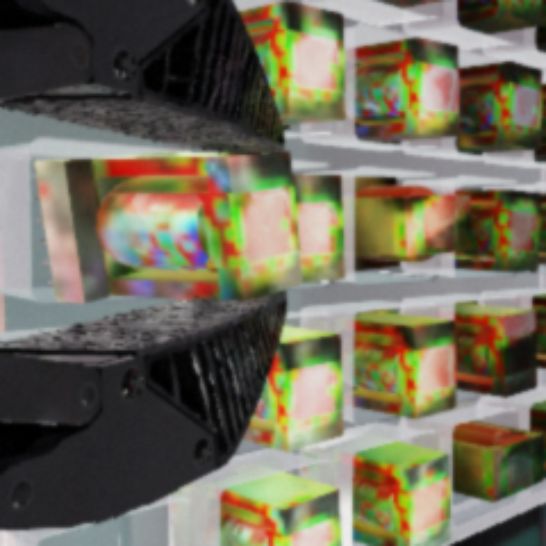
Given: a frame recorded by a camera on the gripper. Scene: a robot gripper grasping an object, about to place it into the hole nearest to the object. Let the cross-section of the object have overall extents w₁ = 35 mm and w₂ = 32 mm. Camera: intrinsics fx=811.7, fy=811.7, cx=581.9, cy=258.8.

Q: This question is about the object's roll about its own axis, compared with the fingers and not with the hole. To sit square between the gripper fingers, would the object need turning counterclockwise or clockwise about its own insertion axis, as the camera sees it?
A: Clockwise

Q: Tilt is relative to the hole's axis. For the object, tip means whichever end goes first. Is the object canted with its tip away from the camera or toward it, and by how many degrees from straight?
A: Tip toward the camera, 15°

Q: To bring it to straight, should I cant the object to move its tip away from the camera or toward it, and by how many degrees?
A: Tip away from the camera, 15°

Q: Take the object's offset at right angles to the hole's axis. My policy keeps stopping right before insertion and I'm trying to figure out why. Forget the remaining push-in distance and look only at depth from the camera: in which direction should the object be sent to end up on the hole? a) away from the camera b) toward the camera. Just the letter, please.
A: a

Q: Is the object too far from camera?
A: No

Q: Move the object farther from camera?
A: Yes

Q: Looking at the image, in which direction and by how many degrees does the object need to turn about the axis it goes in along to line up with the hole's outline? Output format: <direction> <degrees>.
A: clockwise 9
